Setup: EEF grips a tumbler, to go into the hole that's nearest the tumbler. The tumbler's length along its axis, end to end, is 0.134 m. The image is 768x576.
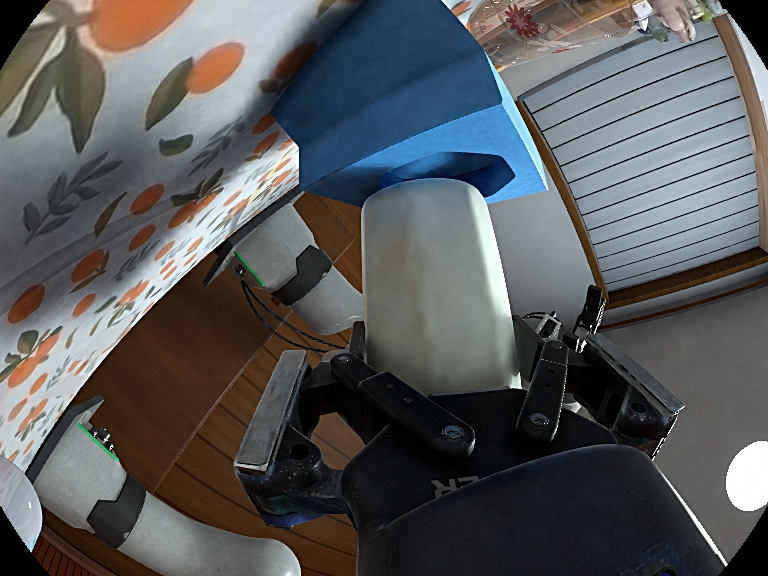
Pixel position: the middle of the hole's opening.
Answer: (446, 184)

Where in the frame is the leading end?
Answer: (421, 200)

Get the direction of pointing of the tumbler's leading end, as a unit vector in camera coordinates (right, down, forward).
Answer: [-0.10, -0.99, 0.07]

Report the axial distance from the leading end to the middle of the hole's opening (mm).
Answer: 2.6

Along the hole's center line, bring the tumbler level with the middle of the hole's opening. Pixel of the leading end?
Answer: (420, 196)

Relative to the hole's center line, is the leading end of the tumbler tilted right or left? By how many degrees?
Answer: 0°

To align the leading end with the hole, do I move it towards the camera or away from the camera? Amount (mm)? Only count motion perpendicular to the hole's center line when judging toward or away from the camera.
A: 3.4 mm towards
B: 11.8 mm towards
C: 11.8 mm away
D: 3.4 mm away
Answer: B
